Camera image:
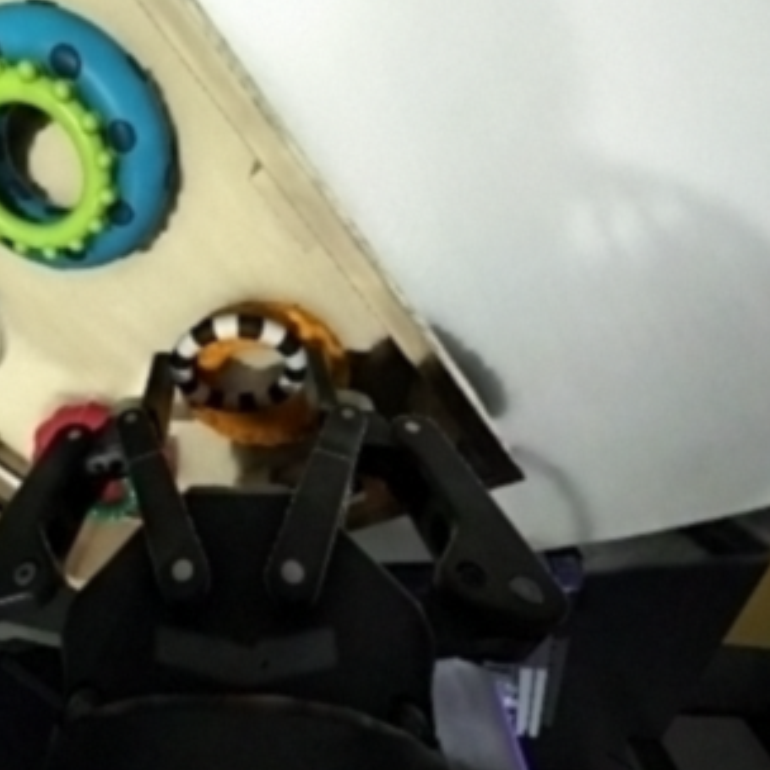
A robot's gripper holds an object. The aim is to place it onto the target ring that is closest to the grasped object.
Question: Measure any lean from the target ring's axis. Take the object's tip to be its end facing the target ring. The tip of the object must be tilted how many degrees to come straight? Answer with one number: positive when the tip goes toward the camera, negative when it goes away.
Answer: -11°
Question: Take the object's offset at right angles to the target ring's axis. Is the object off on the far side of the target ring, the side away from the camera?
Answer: No
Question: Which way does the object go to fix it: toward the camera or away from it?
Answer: Away from the camera, 25 mm.
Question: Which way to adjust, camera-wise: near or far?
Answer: Far.
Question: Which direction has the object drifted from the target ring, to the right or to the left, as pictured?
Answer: It has drifted to the left.
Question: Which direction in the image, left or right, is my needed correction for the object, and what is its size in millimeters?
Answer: Right, 12 mm
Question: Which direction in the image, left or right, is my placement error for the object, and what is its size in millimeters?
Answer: Left, 12 mm
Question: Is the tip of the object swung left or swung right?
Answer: It's swung left.
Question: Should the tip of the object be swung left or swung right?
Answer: It should be swung right.
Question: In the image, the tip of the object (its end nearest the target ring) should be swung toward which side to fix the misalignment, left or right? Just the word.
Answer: right
